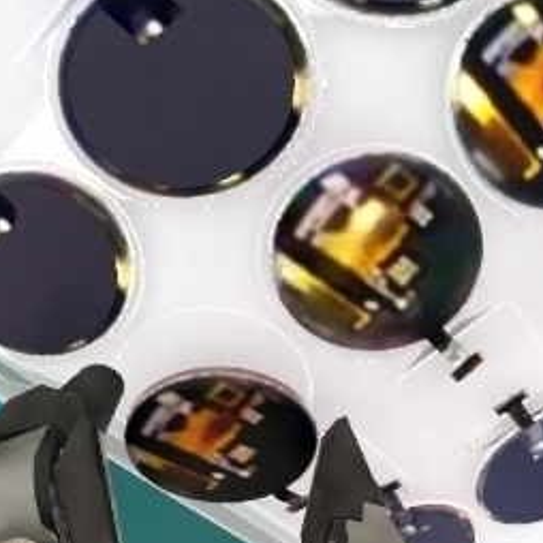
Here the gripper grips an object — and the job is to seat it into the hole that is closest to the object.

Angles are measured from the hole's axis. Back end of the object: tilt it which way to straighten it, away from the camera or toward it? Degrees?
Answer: Toward the camera, 6°
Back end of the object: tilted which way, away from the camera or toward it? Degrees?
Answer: Away from the camera, 6°
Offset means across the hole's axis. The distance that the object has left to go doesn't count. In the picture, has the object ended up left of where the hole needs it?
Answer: No
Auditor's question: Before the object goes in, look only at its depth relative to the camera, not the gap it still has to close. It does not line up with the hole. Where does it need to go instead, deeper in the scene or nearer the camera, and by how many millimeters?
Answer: Nearer the camera, 6.0 mm
